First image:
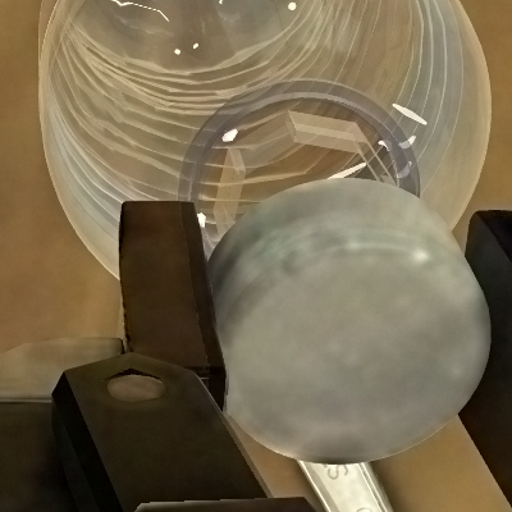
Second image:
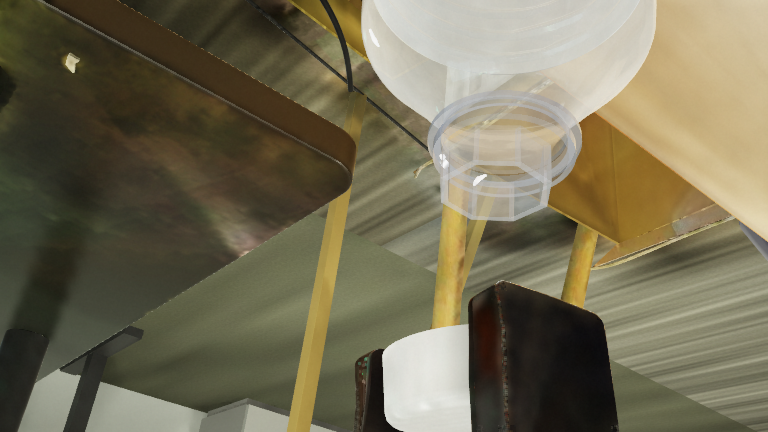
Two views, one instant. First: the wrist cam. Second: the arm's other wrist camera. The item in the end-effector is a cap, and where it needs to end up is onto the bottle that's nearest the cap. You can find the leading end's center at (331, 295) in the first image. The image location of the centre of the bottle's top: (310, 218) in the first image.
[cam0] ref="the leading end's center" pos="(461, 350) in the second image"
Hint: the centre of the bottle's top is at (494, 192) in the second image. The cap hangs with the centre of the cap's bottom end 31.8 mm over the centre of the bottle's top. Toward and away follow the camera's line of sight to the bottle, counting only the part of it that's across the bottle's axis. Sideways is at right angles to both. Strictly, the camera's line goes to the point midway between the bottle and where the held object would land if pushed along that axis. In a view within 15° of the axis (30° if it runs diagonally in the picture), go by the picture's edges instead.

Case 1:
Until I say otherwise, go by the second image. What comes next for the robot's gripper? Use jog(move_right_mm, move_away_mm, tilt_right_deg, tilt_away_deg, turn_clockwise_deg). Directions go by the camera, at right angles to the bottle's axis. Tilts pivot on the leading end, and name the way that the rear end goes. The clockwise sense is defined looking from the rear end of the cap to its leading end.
jog(4.8, 0.3, -10, -5, 0)
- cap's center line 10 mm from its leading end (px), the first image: (349, 356)
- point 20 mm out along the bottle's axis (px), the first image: (336, 286)
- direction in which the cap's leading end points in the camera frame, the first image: [-0.03, -0.49, 0.87]
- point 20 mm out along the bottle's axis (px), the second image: (492, 288)
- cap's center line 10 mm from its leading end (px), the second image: (469, 410)
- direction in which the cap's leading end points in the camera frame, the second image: [-0.08, -0.88, 0.46]
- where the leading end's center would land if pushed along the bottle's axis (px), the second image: (469, 191)
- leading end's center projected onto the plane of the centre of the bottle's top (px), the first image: (290, 185)

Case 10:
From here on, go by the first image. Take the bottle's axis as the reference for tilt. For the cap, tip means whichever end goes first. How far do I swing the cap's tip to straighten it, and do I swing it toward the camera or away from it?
11°, away from the camera

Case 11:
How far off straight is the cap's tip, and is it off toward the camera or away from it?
11°, toward the camera
